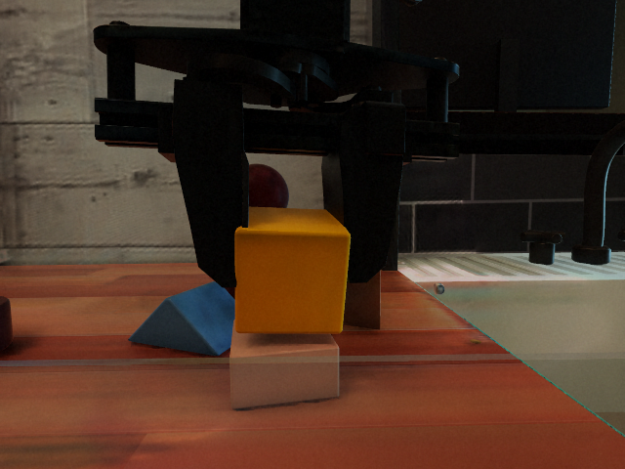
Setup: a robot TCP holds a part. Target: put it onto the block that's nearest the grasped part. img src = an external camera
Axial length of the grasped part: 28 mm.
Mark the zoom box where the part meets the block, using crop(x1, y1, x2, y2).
crop(180, 180, 410, 410)
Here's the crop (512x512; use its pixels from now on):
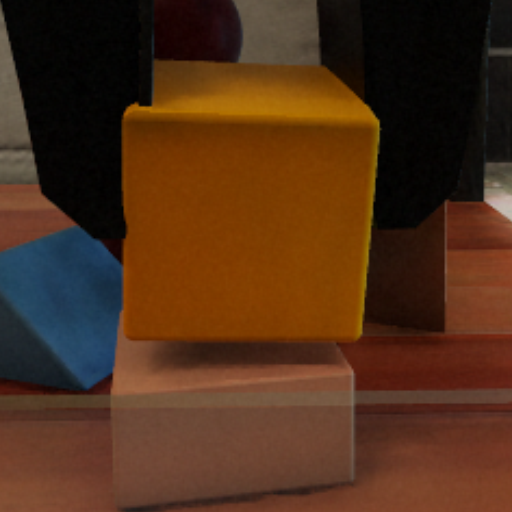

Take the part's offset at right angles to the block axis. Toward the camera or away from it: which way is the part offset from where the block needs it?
Away

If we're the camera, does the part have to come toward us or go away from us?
toward us

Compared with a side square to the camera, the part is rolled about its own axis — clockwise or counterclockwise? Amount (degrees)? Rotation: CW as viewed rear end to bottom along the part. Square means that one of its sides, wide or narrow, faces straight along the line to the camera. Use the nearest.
2 degrees counterclockwise

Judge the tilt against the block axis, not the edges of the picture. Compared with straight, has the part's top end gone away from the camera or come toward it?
Toward

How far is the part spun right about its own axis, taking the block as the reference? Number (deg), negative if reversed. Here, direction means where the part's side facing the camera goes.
-5

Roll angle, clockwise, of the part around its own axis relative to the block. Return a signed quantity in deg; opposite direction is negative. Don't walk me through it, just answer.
+5

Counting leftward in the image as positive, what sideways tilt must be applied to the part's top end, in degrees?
3°

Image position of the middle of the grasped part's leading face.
[241, 287]

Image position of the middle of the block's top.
[224, 336]

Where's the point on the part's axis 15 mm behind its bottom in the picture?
[245, 183]

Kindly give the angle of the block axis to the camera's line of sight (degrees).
69

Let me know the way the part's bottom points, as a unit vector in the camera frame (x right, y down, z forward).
[-0.06, 0.96, 0.27]

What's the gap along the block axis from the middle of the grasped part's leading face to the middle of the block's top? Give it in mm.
5.8 mm

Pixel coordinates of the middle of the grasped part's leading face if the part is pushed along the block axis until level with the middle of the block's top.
[242, 329]

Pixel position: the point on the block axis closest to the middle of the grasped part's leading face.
[223, 293]
